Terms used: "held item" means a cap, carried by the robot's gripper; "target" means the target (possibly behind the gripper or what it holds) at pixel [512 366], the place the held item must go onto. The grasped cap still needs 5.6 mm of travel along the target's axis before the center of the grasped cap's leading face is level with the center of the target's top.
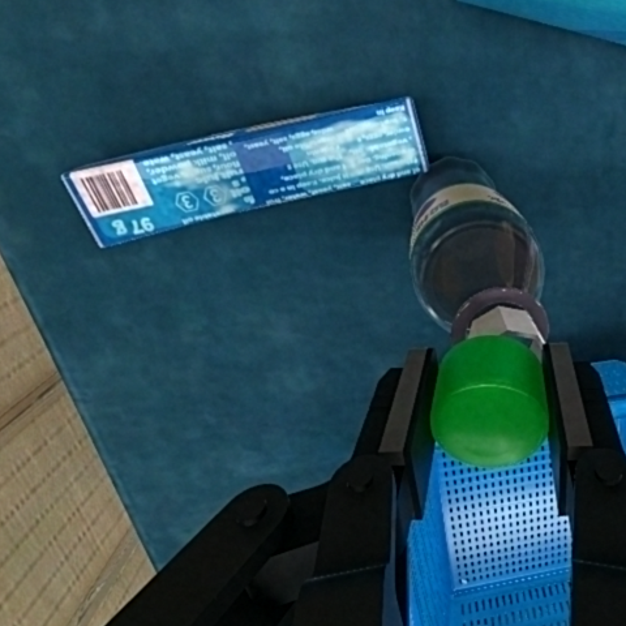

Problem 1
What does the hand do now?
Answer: Tilt the cap's tail end 11° right and 2° toward the camera, pivoting on its leading end. Move the cap 7.1 mm right and 2.0 mm away from the camera. Then guide it straight on.
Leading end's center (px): [491, 379]
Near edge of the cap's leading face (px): [476, 336]
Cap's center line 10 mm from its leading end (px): [490, 403]
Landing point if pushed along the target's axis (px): [488, 368]
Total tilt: 11°
